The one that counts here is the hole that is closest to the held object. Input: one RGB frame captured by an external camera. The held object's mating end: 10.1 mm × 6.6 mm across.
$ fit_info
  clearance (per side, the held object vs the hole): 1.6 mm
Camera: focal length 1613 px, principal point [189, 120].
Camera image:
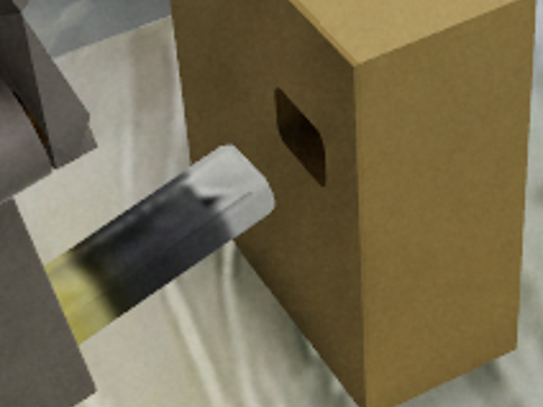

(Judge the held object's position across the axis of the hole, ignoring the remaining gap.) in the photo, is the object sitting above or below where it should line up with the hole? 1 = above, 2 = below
2
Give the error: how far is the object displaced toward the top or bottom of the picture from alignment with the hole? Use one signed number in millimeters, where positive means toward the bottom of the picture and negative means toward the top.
+2 mm
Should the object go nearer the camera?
No
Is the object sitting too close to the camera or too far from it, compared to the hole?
Too close
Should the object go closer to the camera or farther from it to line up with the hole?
Farther
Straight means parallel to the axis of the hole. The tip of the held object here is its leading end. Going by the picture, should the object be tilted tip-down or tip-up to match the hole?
tip-down
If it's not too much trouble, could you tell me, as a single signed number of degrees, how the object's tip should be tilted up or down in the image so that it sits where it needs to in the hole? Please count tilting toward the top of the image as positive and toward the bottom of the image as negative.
-12°
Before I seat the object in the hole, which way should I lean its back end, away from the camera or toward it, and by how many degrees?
Toward the camera, by 7 degrees.
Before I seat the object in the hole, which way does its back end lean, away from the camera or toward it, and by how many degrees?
Away from the camera, by 7 degrees.
